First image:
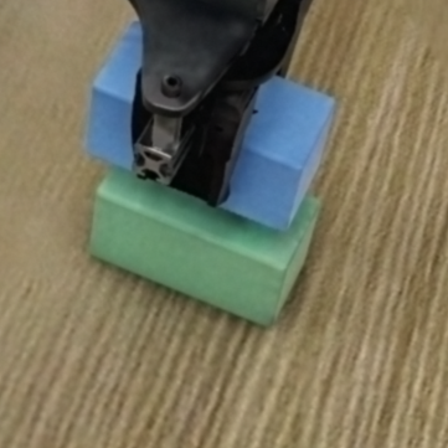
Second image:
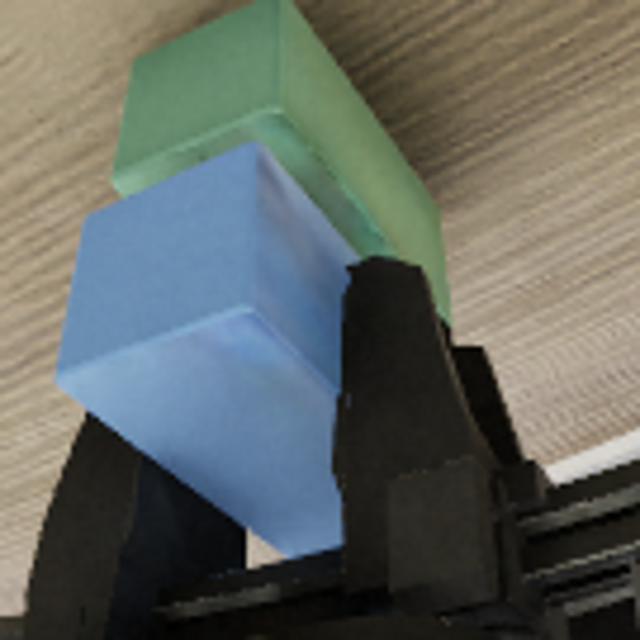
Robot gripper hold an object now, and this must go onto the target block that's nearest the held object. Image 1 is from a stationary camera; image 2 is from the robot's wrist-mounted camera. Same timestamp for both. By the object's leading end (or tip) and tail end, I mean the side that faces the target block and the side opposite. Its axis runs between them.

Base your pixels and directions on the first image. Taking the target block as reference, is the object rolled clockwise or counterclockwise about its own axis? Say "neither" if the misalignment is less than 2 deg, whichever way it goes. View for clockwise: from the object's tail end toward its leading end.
neither

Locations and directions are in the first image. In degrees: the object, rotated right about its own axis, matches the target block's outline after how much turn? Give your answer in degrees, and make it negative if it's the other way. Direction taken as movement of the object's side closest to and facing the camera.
1

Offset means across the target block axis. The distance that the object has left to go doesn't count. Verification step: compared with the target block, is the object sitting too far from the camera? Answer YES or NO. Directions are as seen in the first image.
YES

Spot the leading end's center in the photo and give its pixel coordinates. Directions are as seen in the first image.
(202, 159)

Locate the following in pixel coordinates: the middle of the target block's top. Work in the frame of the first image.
(208, 193)

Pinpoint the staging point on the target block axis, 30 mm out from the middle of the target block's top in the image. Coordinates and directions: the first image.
(222, 122)

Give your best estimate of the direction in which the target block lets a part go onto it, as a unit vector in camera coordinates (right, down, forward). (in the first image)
[-0.14, 0.58, 0.81]

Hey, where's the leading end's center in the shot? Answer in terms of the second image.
(287, 302)

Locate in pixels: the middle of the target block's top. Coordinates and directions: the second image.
(293, 264)

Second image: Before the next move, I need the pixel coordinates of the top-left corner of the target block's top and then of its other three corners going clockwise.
(100, 185), (267, 103), (460, 331), (311, 386)

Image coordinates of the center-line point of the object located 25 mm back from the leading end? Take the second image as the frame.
(285, 449)

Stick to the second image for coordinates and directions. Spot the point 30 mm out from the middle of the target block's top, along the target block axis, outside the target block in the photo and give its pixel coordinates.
(290, 428)

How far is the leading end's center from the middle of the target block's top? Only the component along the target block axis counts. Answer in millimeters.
10.9 mm

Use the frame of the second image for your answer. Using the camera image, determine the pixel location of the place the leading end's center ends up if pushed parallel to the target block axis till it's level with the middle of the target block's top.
(288, 247)

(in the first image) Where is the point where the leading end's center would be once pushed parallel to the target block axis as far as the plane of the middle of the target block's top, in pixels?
(198, 184)
